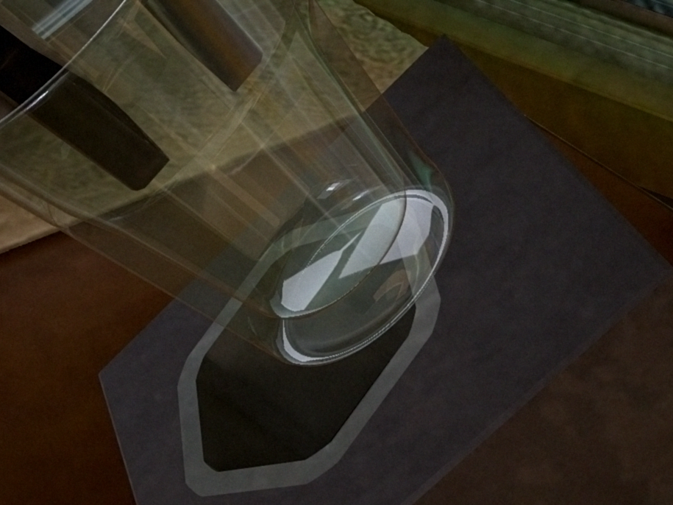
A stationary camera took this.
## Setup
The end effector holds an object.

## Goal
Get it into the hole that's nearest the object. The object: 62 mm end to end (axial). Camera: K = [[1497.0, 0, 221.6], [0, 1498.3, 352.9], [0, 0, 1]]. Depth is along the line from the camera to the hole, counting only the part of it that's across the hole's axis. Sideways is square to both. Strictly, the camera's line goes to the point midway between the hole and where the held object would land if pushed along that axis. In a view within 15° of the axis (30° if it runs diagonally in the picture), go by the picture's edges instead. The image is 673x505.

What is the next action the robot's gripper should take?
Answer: Swing the object's tail end 3.6° to the near side, pivoting on its leading end. Move the object 14.9 mm toward the bottom of the picture and 5.9 mm to the far side. Then push it straight in.
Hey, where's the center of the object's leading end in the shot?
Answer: (363, 272)
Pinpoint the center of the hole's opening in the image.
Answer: (298, 346)
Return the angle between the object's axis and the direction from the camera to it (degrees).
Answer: 59.8
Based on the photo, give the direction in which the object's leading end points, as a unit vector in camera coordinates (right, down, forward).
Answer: [0.68, 0.56, 0.47]
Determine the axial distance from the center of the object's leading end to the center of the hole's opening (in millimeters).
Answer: 3.5
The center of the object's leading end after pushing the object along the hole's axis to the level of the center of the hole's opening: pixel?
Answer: (378, 285)
